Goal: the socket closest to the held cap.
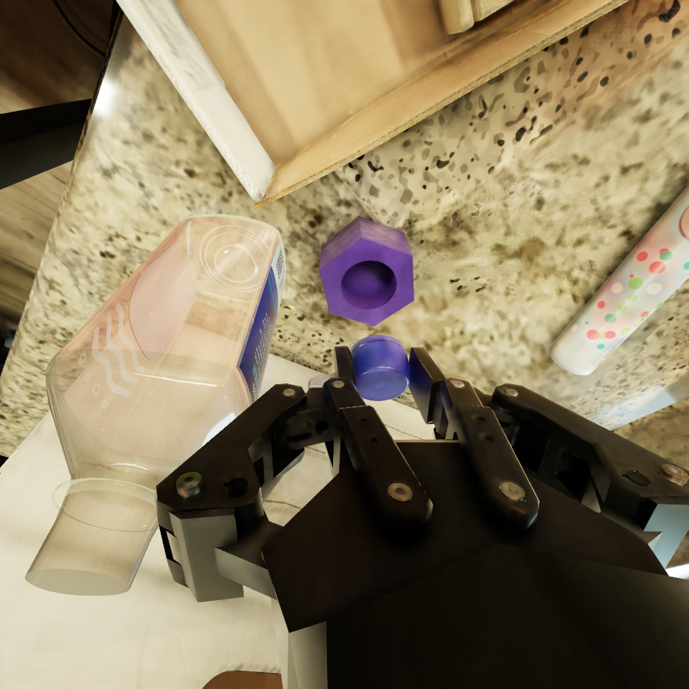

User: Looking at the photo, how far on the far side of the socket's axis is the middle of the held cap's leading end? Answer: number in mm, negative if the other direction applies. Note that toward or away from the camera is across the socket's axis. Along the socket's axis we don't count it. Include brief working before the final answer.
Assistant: Leading end at [376, 353], socket at [368, 286]
Gap along the axis ≈ 36.4 mm
Pushed straight in, it lands at [371, 313]
Its miss has a component of 27.5 px to the far side
Scale that way ≈ 1.4 px/mm
Offset = 27.5 / 1.4 = 19.6 mm
Answer: 19.6
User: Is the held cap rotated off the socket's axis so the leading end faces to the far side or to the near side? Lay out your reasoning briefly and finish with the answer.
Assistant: If it were straight, the held cap would be seen about 42° from end-on
It's seen about 49° from end-on
Its tail end leans 49 - 42 = 7° to the far side, so its leading end points to the near side
Answer: Near side
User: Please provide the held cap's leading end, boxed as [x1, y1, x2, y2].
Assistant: [349, 333, 404, 370]
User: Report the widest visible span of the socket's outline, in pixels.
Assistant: 56 px
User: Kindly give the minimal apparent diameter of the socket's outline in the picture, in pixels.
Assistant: 49 px
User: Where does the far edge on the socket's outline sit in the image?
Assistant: [371, 309]
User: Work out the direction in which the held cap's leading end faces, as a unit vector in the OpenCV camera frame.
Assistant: [-0.04, -0.74, 0.68]
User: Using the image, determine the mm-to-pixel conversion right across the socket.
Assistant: 1.7
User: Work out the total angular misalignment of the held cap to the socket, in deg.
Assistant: 7°
